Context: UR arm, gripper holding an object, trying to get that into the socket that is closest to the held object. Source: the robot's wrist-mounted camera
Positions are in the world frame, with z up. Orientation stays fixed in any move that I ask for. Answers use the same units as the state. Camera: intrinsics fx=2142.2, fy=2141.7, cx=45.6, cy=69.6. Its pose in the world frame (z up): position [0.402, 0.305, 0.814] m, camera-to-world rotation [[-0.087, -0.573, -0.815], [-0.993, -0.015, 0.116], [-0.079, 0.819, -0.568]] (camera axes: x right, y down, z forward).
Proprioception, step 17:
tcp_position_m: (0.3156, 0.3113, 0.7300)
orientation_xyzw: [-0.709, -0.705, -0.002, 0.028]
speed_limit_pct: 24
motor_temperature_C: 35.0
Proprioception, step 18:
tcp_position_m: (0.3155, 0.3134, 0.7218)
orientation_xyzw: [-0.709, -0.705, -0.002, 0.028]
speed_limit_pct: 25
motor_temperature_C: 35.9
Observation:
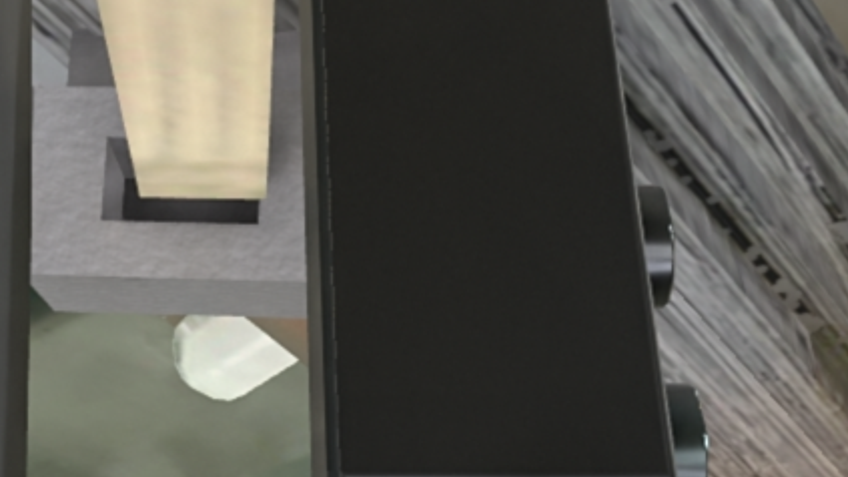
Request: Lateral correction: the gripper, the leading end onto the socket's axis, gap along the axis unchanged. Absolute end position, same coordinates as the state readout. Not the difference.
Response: (0.3153, 0.3161, 0.7222)
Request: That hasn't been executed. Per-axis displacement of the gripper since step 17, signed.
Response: (-0.0001, 0.0021, -0.0082)
